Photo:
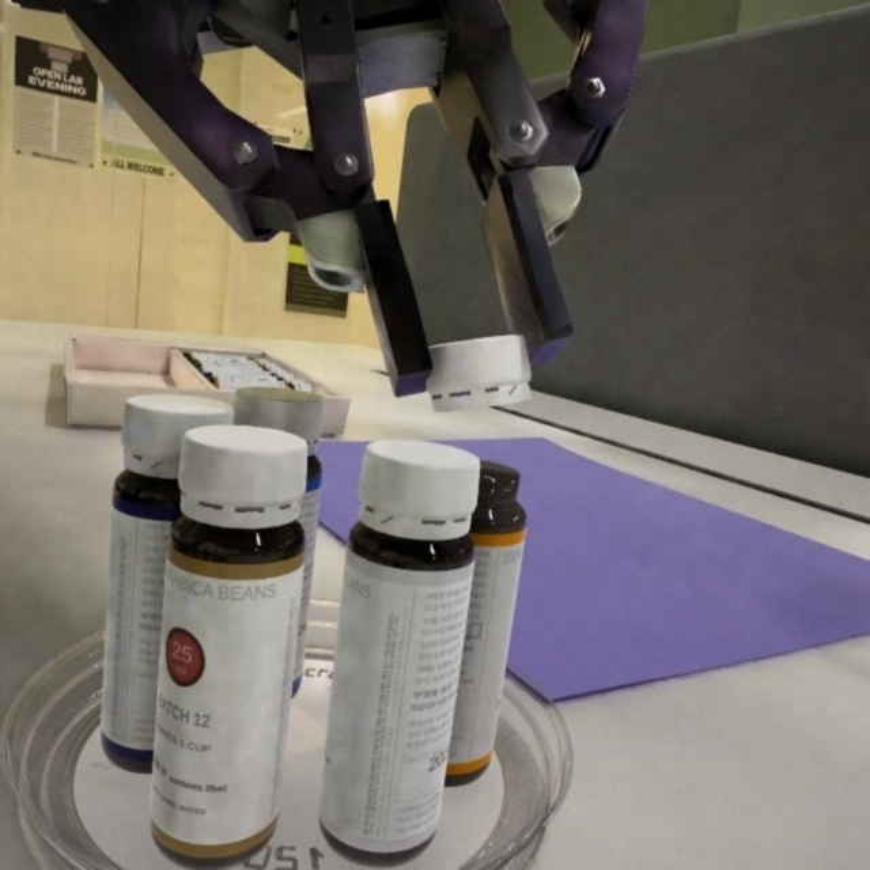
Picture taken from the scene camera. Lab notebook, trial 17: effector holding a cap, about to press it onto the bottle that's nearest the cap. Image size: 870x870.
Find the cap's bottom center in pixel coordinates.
(481, 405)
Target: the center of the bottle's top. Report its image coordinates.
(478, 468)
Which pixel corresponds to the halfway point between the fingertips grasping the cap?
(477, 369)
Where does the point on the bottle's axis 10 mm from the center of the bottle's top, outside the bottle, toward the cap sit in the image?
(484, 423)
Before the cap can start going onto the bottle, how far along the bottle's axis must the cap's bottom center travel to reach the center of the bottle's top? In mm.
14.4 mm
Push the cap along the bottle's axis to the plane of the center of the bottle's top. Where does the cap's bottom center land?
(472, 472)
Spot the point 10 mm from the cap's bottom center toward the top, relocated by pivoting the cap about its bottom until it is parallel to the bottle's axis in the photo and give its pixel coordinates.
(488, 358)
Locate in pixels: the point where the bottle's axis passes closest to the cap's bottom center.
(487, 404)
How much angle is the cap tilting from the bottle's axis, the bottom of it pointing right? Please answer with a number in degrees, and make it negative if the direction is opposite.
15
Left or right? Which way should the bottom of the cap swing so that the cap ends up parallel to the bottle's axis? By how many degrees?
left, 15°
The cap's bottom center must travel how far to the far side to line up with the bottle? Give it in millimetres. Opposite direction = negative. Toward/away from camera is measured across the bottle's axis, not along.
4.0
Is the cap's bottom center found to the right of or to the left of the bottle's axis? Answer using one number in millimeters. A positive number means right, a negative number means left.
-1.1
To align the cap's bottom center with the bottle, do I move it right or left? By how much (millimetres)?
right, 1.1 mm
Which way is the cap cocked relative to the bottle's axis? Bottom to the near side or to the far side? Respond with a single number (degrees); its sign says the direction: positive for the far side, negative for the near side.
-5
